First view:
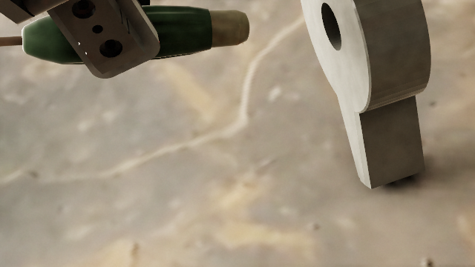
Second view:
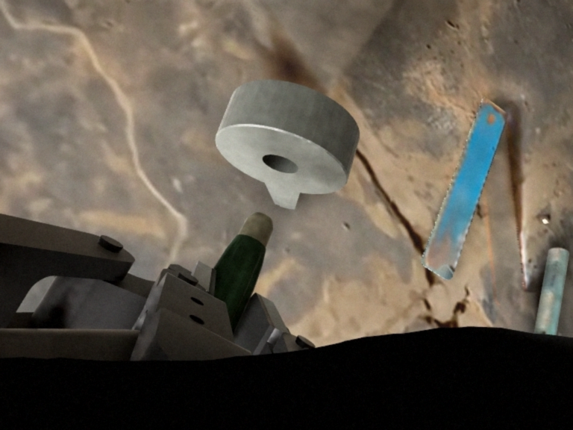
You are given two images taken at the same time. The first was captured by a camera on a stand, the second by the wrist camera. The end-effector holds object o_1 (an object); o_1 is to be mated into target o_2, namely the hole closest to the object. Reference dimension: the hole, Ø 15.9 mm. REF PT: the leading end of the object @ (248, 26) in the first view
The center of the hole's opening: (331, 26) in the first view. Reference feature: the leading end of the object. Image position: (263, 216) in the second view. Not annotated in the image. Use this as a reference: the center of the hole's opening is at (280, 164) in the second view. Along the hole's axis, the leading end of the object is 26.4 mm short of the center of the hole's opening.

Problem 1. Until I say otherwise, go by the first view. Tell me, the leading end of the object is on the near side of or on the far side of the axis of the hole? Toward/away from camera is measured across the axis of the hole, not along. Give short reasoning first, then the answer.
The first view: leading end at (248, 26), hole at (331, 26)
The second view: leading end at (263, 216), hole at (280, 164)
Let g be the gap along the axis, d the offset away from the first view's camera, and s the offset downward in the first view
s ≈ -7.8 mm
In the first view it looks 24.0 mm out along the axis: 0.96 g + 0.28 d = 24.0
In the second view it looks 0.4 mm across the axis (right is positive): -0.87 d + 0.49 s = 0.4
Solving: g = 26.4 mm, d = -4.9 mm
Final answer: near side

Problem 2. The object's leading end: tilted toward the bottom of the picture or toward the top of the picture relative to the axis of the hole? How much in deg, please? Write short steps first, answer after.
Leading end at (248, 26)
50 mm back along its center line: (85, 36)
If it were straight, that would be at (92, 75)
The difference has a component of 39.5 px toward the top of the picture
At about 3.36 px/mm, that's 39.5 / 3.36 = 11.8 mm
Its tail end leans asin(11.8 / 50) = 14° that way, so its leading end points toward the bottom of the picture
Final answer: 14° down

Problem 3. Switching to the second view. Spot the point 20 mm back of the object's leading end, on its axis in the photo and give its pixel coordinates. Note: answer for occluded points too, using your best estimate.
(241, 261)

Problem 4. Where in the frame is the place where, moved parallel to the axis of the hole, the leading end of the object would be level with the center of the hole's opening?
(284, 156)

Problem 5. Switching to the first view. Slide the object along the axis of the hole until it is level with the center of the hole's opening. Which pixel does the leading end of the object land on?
(328, 1)

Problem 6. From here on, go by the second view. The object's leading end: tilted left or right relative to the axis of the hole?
right
